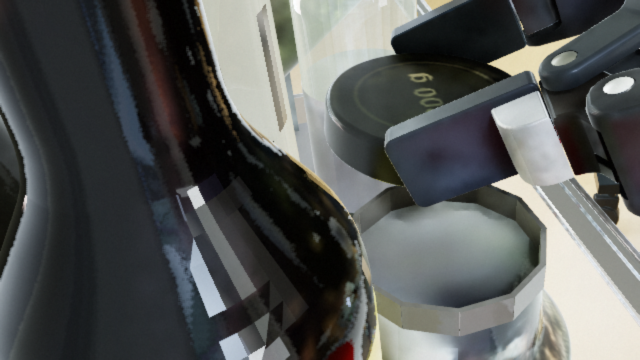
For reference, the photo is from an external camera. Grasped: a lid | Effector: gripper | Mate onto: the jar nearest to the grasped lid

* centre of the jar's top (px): [443, 235]
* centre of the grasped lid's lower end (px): [425, 131]
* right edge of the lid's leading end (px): [530, 136]
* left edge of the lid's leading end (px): [325, 126]
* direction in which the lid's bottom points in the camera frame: [0.01, 0.82, 0.58]
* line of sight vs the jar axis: 49 deg
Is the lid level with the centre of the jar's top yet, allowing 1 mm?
no
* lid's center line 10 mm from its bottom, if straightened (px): [424, 101]
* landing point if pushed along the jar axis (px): [427, 164]
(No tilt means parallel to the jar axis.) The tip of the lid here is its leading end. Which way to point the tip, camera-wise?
Away from the camera.
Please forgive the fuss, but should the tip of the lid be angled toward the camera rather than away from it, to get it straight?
No
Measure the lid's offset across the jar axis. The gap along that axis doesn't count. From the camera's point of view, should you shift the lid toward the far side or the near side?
The near side
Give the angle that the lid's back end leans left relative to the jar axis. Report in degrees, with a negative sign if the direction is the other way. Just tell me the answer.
-6
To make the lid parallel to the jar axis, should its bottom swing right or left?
right
